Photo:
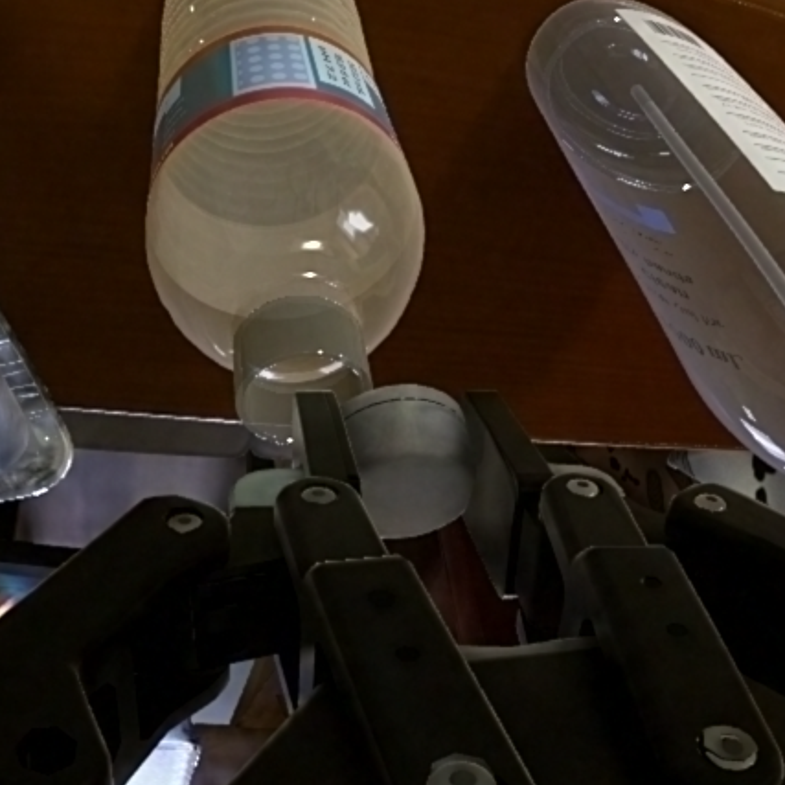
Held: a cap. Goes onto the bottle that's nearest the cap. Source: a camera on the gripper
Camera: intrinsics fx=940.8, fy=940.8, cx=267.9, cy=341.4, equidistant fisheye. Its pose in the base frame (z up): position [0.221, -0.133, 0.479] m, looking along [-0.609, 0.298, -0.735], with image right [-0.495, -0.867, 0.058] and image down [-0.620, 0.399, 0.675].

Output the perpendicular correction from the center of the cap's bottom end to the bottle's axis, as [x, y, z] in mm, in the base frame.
[8.3, 13.3, 0.0]

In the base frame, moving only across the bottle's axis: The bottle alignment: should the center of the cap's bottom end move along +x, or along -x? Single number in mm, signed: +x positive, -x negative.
8.3

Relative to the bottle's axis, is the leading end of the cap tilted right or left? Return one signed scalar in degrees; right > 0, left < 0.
0

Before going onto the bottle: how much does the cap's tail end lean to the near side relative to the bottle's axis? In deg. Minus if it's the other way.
-1

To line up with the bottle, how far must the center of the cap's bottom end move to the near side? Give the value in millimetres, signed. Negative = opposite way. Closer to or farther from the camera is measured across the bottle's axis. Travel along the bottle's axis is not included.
3.2

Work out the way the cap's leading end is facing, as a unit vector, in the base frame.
[0.01, -0.01, -1.00]
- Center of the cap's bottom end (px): (393, 433)
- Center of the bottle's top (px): (304, 401)
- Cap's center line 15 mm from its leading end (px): (405, 498)
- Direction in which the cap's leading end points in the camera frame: [-0.06, -0.68, 0.73]
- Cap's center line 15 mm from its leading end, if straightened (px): (406, 497)
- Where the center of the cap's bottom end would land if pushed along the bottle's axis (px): (386, 399)
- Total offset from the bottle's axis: 15.6 mm
